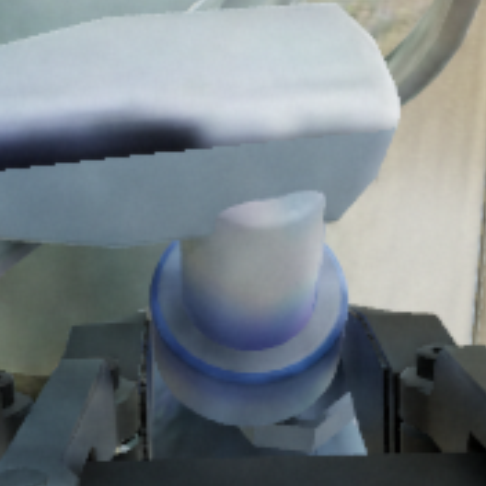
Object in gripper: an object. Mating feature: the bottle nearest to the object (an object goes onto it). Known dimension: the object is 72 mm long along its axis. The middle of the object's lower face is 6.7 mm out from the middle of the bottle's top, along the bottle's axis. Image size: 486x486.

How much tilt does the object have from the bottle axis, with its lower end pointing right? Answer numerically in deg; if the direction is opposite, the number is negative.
0
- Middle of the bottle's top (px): [292, 355]
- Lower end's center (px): [246, 338]
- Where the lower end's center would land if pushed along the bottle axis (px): [246, 353]
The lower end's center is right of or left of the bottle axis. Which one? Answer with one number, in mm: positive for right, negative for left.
-8.0
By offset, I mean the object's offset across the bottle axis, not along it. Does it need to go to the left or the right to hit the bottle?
right
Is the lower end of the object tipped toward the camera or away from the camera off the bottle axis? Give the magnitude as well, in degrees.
Toward, 5 degrees
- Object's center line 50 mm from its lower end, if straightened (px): [251, 193]
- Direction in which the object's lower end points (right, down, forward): [-0.02, 0.63, 0.77]
